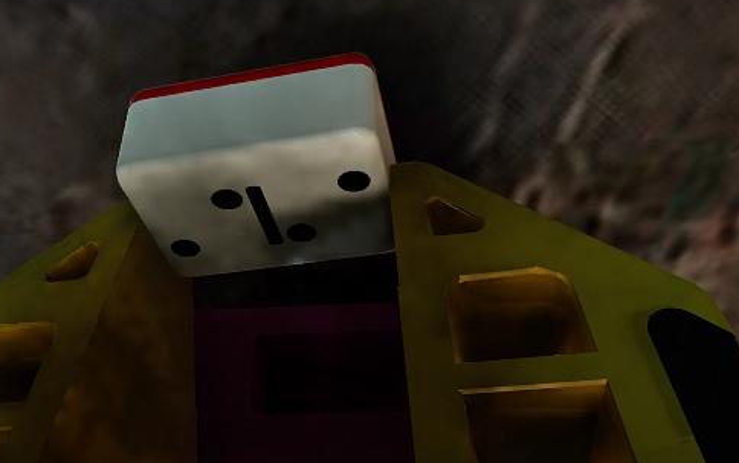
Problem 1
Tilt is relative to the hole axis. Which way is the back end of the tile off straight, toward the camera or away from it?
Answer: Toward the camera, by 2°.
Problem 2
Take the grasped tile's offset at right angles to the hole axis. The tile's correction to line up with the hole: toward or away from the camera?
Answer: Toward
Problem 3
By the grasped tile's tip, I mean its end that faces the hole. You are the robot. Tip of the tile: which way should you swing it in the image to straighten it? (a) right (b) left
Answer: b
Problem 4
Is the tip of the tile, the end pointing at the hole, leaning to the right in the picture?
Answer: Yes
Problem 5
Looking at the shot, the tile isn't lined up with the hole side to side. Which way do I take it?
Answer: Right
